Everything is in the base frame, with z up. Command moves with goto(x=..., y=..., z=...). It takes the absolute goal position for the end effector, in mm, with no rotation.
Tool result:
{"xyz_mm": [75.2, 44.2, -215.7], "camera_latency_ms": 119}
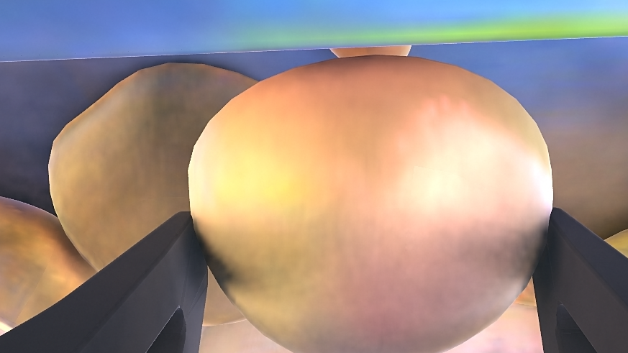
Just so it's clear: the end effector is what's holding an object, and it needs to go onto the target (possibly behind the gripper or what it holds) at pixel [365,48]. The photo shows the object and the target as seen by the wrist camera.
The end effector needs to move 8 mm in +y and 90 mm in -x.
goto(x=-14.8, y=52.2, z=-215.7)
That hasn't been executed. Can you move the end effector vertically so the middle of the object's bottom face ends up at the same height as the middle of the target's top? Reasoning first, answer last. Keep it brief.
Now at [75.2, 44.2, -215.7]
Move by [0.0, 0.0, -36.3]
x: 75.2 + 0.0 = 75.2
y: 44.2 + 0.0 = 44.2
z: -215.7 - 36.3 = -252.0
=> goto(x=75.2, y=44.2, z=-252.0)
